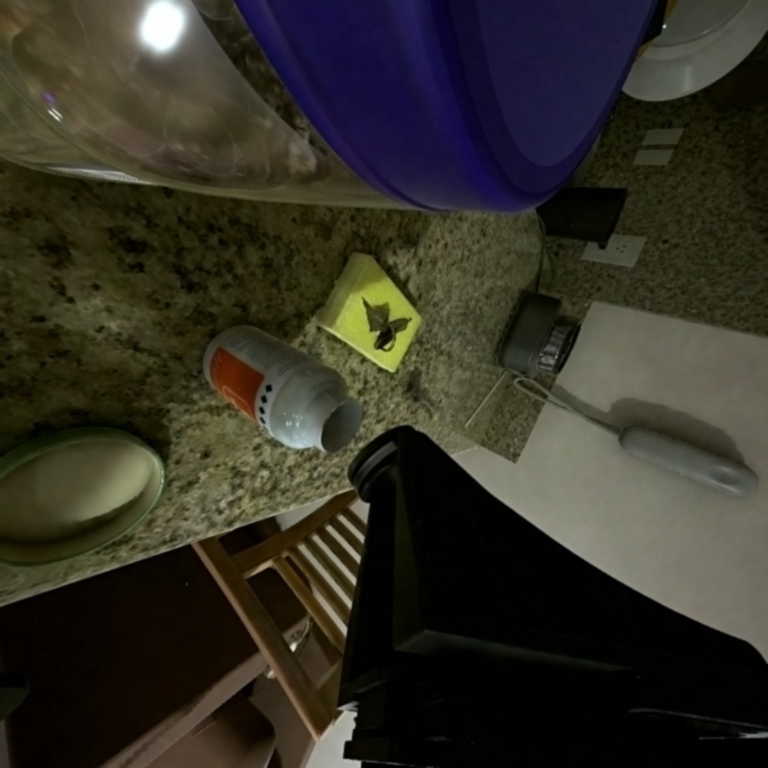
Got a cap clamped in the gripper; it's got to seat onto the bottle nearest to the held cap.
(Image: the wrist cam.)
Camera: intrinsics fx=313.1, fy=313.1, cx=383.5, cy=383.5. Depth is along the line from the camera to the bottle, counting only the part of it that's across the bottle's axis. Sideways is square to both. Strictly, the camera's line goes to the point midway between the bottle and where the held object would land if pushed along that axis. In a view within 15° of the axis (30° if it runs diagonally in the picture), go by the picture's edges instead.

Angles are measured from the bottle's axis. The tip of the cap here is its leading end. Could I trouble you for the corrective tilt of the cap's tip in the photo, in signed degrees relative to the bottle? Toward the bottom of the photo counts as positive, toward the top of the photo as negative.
+19°
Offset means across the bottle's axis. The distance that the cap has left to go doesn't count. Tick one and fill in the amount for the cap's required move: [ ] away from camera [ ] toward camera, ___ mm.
Toward camera, 5.5 mm
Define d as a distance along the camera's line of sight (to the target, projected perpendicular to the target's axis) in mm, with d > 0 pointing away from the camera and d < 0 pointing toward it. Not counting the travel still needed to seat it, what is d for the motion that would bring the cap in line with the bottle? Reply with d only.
-5.5
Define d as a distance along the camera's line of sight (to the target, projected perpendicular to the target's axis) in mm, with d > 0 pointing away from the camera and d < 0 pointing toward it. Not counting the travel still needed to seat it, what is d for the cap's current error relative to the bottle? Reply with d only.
5.5
